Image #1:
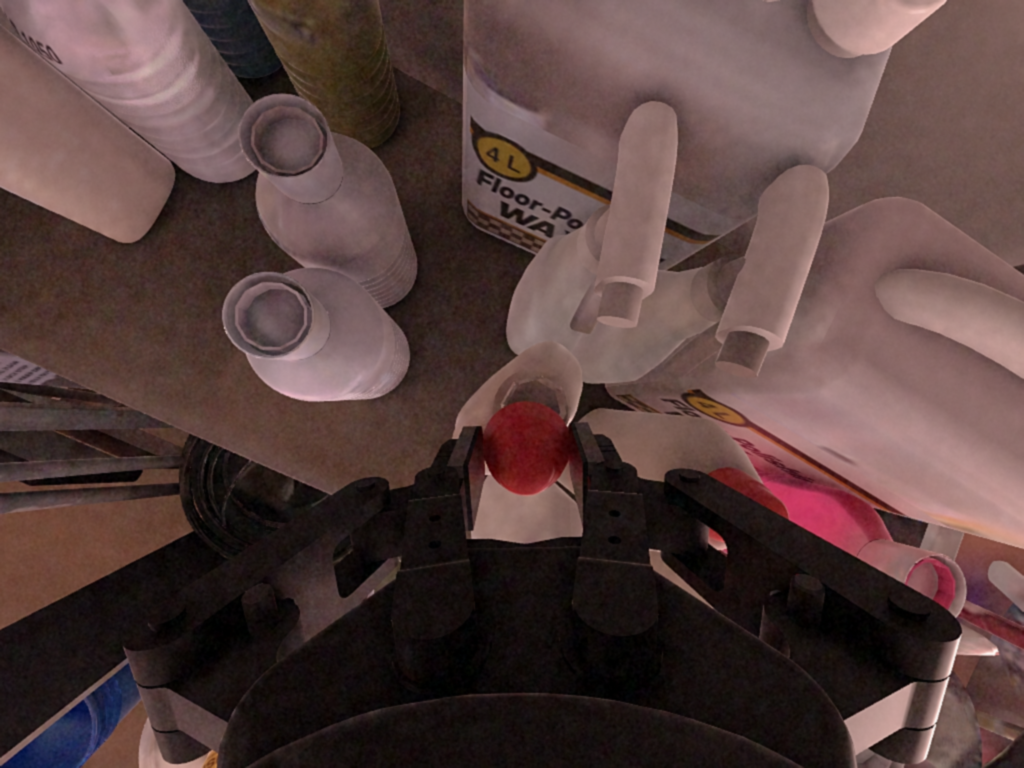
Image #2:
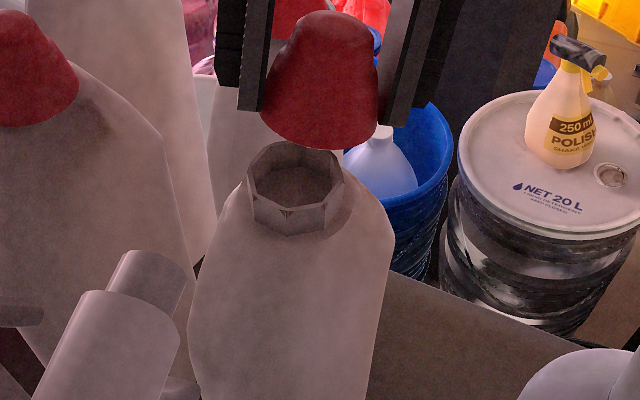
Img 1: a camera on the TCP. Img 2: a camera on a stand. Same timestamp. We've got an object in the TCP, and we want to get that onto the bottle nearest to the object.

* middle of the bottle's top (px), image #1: (536, 408)
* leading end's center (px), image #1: (526, 444)
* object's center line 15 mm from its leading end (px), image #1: (525, 455)
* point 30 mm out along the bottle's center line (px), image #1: (552, 411)
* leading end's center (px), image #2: (317, 114)
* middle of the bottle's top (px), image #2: (295, 173)
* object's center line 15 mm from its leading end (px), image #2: (326, 69)
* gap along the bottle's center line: 10 mm
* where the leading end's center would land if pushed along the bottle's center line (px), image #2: (316, 139)
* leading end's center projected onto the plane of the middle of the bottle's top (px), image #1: (522, 441)

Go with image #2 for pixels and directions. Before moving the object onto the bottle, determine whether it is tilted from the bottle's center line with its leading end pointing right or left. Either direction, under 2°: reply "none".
left

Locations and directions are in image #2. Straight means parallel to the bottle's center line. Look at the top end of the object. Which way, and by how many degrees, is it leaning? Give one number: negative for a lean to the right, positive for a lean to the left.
-10°

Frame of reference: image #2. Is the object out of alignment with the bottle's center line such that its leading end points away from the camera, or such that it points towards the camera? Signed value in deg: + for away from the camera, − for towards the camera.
-8

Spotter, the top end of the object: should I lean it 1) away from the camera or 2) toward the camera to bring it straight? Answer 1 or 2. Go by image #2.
2

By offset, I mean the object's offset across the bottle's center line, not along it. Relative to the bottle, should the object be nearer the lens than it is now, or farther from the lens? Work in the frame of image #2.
Nearer

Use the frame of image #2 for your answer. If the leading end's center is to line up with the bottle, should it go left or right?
left

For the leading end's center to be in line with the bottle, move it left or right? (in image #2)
left
